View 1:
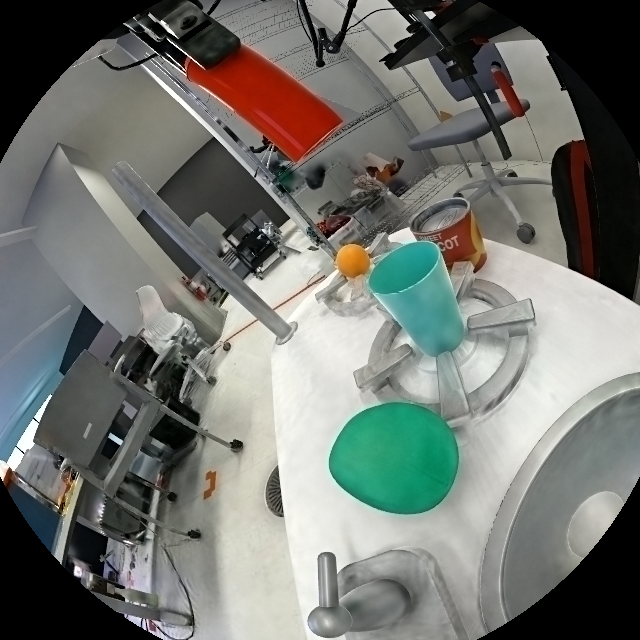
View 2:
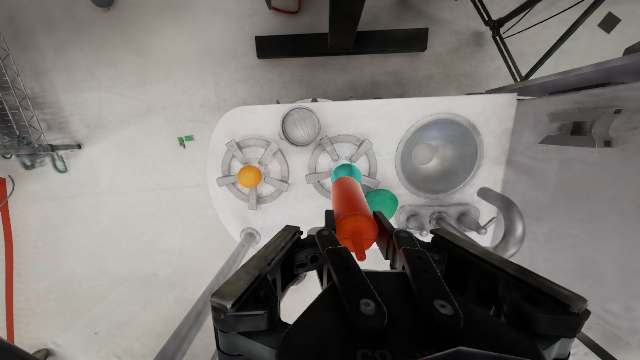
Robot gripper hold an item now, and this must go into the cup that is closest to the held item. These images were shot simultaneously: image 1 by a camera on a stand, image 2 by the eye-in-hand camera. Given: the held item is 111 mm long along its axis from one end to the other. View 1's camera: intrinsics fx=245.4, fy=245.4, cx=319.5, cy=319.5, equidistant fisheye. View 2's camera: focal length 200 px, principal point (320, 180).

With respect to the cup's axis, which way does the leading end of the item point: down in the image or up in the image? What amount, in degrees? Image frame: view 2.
up, 5.9 degrees
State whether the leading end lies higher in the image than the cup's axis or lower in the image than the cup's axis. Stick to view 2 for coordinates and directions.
higher
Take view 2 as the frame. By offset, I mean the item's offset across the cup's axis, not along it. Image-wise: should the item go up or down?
Down
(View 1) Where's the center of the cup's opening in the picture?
(402, 265)
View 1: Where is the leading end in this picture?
(320, 142)
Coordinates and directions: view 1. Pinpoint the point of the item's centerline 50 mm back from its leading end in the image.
(253, 86)
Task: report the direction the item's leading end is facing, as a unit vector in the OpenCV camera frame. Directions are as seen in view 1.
[0.69, 0.58, 0.43]
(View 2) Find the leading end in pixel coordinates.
(345, 189)
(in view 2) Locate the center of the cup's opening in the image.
(346, 178)
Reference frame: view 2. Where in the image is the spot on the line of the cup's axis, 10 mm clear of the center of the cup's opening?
(347, 179)
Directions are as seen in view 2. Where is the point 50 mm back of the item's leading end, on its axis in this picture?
(350, 210)
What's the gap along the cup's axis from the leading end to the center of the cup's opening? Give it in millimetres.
82.1 mm
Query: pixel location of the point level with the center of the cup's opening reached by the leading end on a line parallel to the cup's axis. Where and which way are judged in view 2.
(340, 174)
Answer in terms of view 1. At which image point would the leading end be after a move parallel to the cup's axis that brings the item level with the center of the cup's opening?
(402, 256)
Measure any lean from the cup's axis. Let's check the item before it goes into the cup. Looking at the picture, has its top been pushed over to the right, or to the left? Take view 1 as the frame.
Left
